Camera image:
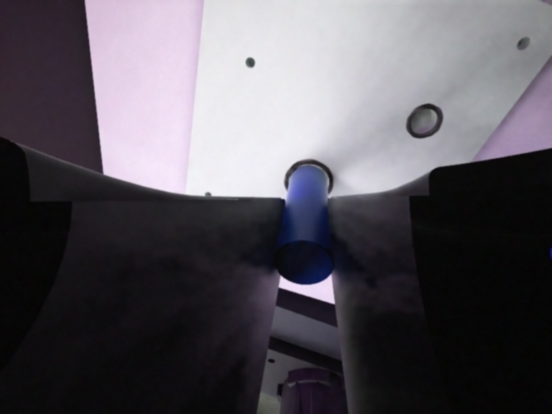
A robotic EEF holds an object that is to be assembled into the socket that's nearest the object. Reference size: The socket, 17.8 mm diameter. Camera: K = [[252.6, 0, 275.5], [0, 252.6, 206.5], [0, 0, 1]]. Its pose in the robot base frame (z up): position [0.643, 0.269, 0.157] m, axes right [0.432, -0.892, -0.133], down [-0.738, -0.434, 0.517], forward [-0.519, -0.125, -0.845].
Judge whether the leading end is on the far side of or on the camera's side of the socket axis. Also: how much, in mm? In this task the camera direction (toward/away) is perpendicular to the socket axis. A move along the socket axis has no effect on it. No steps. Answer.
camera's side, 2.1 mm
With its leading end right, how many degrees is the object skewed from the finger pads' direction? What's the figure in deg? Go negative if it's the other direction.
0
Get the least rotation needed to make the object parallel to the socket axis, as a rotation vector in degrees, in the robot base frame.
[0, 0, 0]
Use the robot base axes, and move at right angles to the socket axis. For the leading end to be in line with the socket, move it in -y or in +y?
-y
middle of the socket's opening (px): (308, 183)
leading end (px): (308, 182)
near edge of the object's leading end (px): (309, 164)
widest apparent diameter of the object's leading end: 37 px
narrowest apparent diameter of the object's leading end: 33 px
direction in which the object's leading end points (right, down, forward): [0.13, -0.52, 0.84]
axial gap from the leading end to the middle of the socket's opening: 3.7 mm
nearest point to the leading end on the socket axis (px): (308, 186)
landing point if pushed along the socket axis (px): (308, 178)
